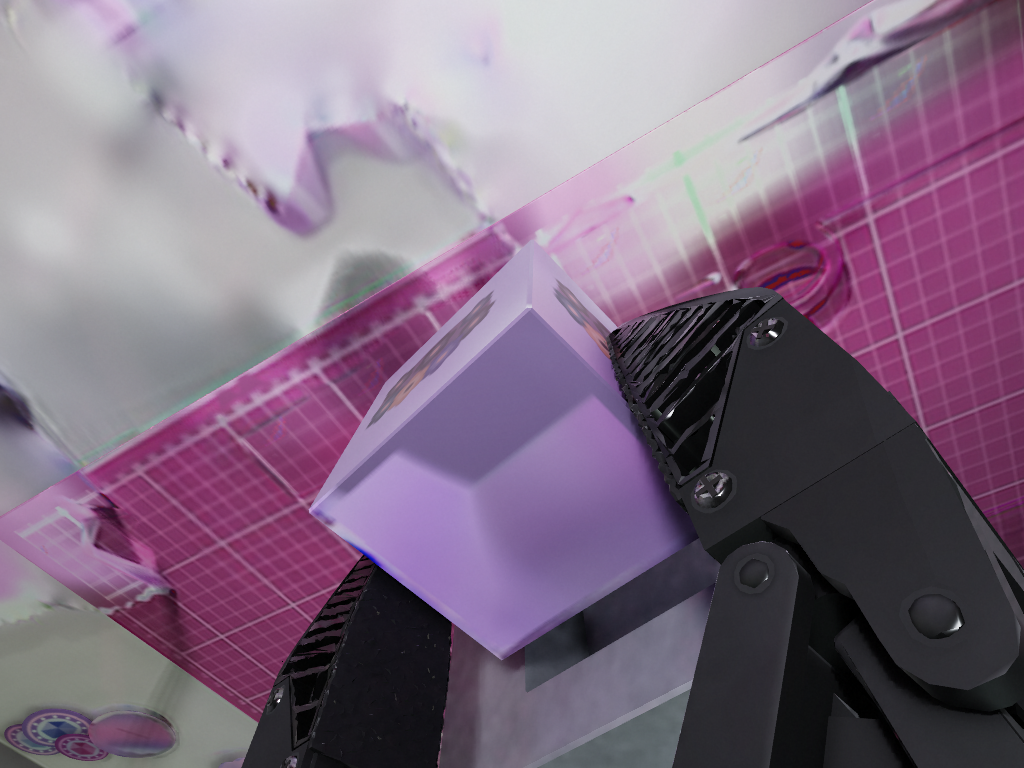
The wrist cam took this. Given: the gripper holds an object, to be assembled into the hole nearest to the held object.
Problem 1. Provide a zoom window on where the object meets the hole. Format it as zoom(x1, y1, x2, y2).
zoom(310, 198, 880, 768)
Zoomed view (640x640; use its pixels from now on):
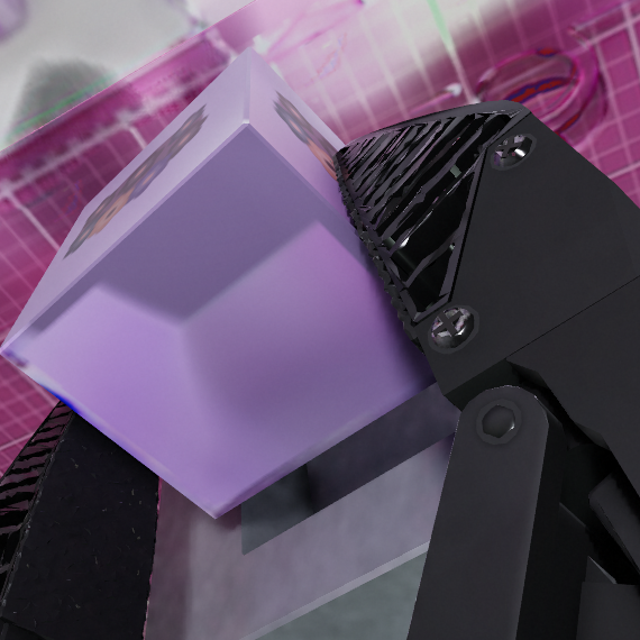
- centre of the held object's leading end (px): (322, 345)
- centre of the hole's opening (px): (343, 359)
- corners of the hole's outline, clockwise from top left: (237, 343), (422, 203), (531, 387), (242, 556)
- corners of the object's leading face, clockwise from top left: (229, 338), (403, 205), (482, 356), (218, 523)
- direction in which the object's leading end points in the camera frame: [0.70, 0.66, 0.28]
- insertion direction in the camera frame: [0.71, 0.62, 0.34]
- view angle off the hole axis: 52.9°
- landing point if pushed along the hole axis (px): (340, 360)
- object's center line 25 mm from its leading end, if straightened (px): (251, 286)

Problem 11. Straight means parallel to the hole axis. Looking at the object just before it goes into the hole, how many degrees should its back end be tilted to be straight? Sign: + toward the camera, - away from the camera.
+3.6°

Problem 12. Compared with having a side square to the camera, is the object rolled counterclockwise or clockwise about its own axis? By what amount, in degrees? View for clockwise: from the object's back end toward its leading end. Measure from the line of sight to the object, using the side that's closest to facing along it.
23.7° clockwise

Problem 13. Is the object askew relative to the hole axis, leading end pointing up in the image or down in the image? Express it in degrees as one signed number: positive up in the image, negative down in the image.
-1.9

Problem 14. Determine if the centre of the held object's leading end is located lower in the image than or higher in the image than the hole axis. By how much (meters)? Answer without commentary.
0.001 m lower

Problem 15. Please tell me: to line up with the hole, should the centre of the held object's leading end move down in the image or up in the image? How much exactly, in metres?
0.001 m up
